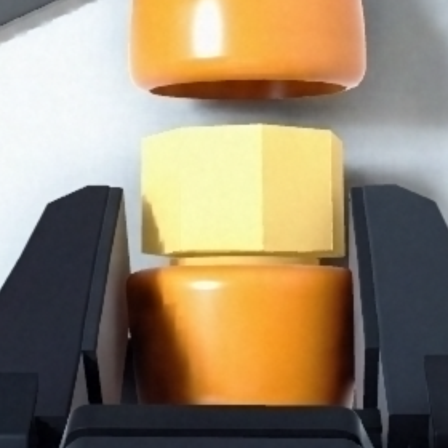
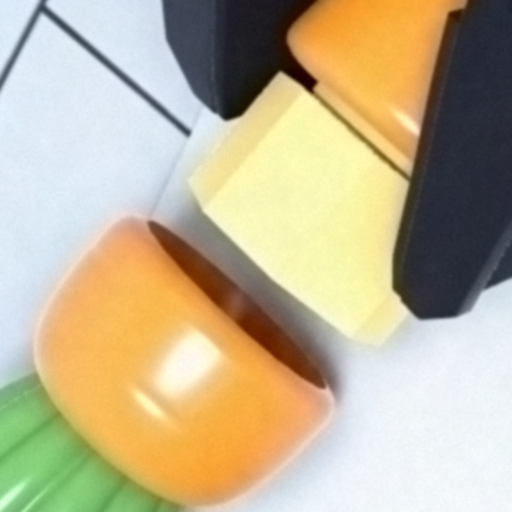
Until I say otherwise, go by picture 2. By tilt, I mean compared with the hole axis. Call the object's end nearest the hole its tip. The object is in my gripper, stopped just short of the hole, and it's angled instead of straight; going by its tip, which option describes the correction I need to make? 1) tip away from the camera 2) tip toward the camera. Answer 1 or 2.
2

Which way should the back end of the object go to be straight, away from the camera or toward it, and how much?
Away from the camera, 4 degrees.

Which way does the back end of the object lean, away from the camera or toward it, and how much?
Toward the camera, 4 degrees.

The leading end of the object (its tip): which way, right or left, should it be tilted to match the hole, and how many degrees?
Left, 3°

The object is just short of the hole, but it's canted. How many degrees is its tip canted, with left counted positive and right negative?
-3°
